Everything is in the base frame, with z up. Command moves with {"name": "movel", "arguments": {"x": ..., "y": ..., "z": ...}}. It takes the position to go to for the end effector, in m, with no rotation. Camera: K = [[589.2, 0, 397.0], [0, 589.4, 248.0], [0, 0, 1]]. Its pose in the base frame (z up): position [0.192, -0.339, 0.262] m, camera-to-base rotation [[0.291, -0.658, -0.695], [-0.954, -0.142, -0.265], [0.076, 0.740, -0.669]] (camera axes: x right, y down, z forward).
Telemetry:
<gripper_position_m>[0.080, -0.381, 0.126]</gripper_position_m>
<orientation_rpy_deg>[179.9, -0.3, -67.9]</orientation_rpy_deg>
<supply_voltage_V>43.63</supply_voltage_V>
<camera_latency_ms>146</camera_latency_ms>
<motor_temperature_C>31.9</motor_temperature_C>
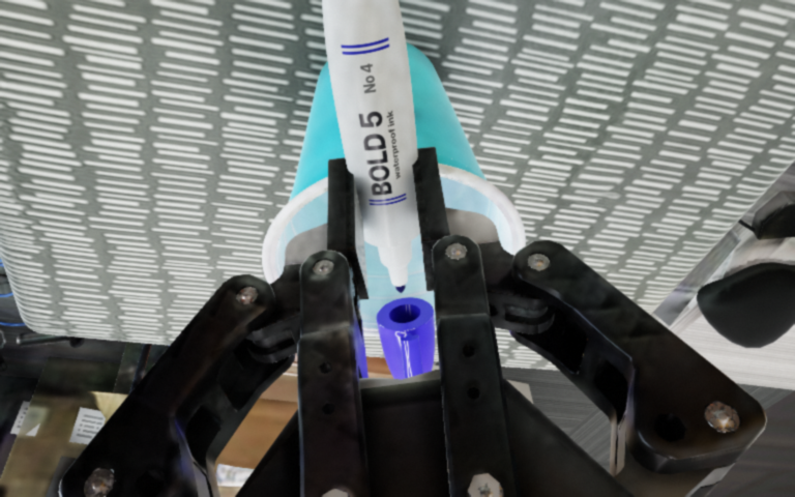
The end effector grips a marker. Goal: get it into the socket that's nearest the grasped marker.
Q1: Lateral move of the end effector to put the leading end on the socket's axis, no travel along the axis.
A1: {"name": "movel", "arguments": {"x": 0.080, "y": -0.381, "z": 0.128}}
